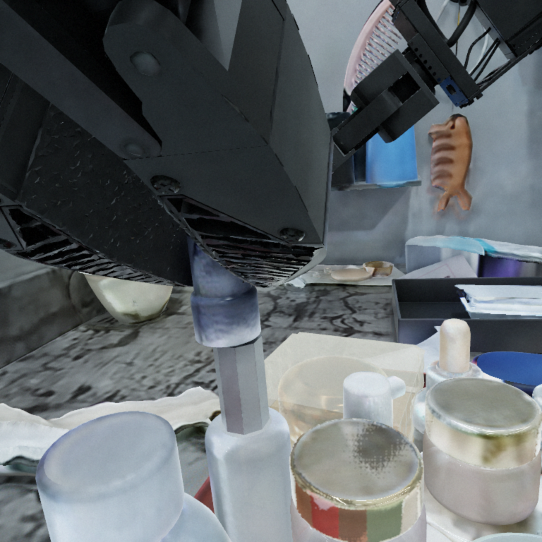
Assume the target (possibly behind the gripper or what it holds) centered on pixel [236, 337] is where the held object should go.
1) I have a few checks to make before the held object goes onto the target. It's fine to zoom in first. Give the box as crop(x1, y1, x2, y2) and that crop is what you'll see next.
crop(160, 260, 290, 390)
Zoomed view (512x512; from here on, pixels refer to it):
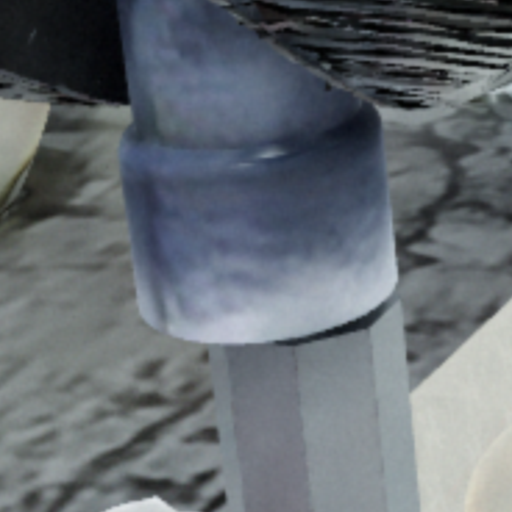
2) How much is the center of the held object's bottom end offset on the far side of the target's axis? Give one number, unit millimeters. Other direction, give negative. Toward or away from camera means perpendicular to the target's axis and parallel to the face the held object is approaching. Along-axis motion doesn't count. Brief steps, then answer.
Leading end at (268, 288), target at (301, 304)
Gap along the axis ≈ 2.6 mm
Pushed straight on, it lands at (272, 317)
Its miss has a component of 9.2 px to the near side
Scale that way ≈ 4.72 px/mm
Offset = 9.2 / 4.72 = 1.9 mm
So: -1.9
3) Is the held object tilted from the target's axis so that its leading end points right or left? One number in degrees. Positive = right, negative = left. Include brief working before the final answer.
Leading end at (268, 288)
20 mm back along its center line: (241, 52)
If it were straight, that would be at (241, 51)
The difference has a component of 0.6 px left
At about 12.86 px/mm, that's 0.6 / 12.86 = 0.0 mm
Its top leans asin(0.0 / 20) = 0° that way
So: 0
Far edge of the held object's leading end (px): (264, 242)
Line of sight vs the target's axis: 67°
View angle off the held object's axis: 68°
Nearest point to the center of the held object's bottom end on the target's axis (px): (298, 275)
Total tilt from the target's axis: 1°
